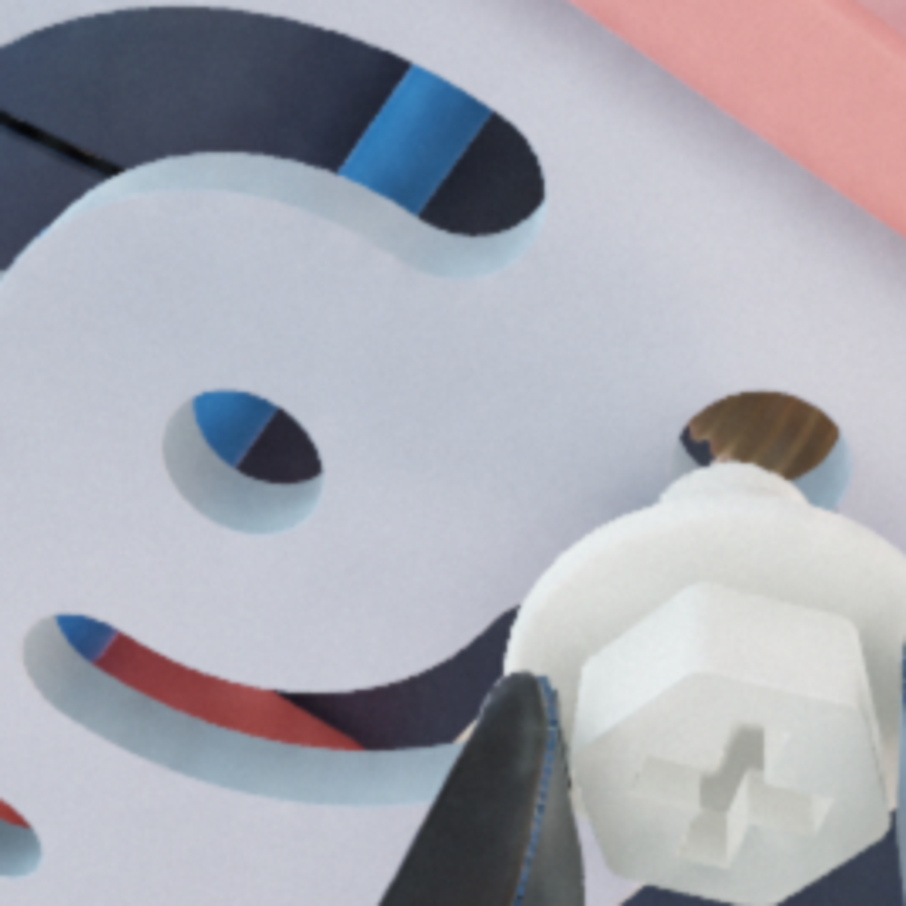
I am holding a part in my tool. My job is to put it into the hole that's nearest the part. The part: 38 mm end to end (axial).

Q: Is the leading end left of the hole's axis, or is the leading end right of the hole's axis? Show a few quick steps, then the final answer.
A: Leading end at (728, 520), hole at (760, 468)
Gap along the axis ≈ 1.6 mm
Pushed straight in, it lands at (728, 511)
Its miss has a component of 31.5 px left
Scale that way ≈ 11.43 px/mm
Offset = 31.5 / 11.43 = 2.8 mm
Answer: left

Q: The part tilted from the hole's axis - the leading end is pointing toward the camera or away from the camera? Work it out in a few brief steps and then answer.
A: Leading end at (728, 520)
30 mm back along its center line: (726, 727)
If it were straight, that would be at (721, 745)
The difference has a component of 17.3 px toward the camera
At about 10.26 px/mm, that's 17.3 / 10.26 = 1.7 mm
Its rear end leans asin(1.7 / 30) = 3° that way, so its leading end points away from the camera
Answer: away

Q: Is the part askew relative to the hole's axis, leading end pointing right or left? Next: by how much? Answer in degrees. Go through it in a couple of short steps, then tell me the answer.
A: Leading end at (728, 520)
30 mm back along its center line: (726, 727)
If it were straight, that would be at (721, 745)
The difference has a component of 5.3 px right
At about 14.27 px/mm, that's 5.3 / 14.27 = 0.4 mm
Its rear end leans asin(0.4 / 30) = 1° that way, so its leading end points left
Answer: left, 1°

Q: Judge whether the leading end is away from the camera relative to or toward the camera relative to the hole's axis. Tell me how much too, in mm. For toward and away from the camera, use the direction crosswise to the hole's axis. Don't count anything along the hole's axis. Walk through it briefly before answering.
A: Leading end at (728, 520), hole at (760, 468)
Gap along the axis ≈ 1.6 mm
Pushed straight in, it lands at (728, 511)
Its miss has a component of 43.1 px away from the camera
Scale that way ≈ 9.5 px/mm
Offset = 43.1 / 9.5 = 4.5 mm
Answer: away, 4.5 mm
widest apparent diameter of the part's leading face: 147 px
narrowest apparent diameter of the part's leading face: 125 px
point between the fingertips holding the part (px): (733, 707)
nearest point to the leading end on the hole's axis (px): (760, 477)
